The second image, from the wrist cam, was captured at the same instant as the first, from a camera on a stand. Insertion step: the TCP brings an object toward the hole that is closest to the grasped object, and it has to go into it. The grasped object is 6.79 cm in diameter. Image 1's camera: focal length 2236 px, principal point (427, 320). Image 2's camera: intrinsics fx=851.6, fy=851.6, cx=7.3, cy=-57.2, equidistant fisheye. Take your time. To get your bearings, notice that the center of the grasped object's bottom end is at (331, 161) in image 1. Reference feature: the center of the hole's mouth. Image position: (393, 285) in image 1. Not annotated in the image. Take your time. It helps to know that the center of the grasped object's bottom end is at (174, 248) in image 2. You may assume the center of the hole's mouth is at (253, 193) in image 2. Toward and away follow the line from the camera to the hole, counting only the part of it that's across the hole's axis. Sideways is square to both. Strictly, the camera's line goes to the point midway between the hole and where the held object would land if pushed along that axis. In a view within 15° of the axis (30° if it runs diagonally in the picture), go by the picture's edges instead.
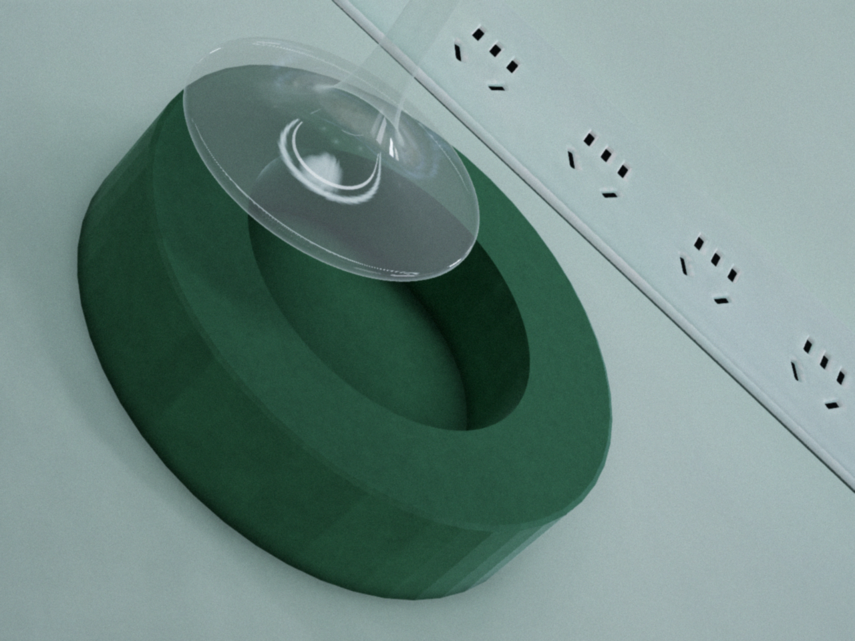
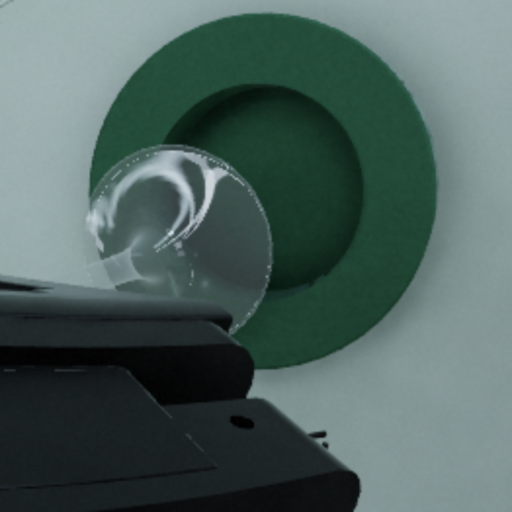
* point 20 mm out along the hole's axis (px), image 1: (450, 228)
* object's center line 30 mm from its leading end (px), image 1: (401, 54)
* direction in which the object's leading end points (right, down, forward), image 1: [-0.49, 0.66, 0.57]
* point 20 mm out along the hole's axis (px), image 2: (238, 198)
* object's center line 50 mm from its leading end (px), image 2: (92, 278)
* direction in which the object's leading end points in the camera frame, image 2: [0.61, 0.13, 0.78]
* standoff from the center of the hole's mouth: 0.0157 m
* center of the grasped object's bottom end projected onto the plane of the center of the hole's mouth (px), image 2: (189, 242)
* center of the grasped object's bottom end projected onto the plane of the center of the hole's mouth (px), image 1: (288, 207)
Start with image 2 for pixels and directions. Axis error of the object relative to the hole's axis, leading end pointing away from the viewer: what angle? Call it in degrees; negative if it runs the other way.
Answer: -8
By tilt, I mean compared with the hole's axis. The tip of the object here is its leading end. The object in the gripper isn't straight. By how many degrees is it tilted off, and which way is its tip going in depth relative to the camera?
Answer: 8°, tip toward the camera
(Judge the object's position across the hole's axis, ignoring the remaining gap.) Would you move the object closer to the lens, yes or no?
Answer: Yes
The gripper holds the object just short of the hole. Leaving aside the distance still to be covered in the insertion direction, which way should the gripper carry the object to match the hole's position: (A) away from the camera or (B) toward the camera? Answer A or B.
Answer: B
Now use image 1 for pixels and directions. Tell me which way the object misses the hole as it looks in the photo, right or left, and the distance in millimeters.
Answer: Left, 27.2 millimeters
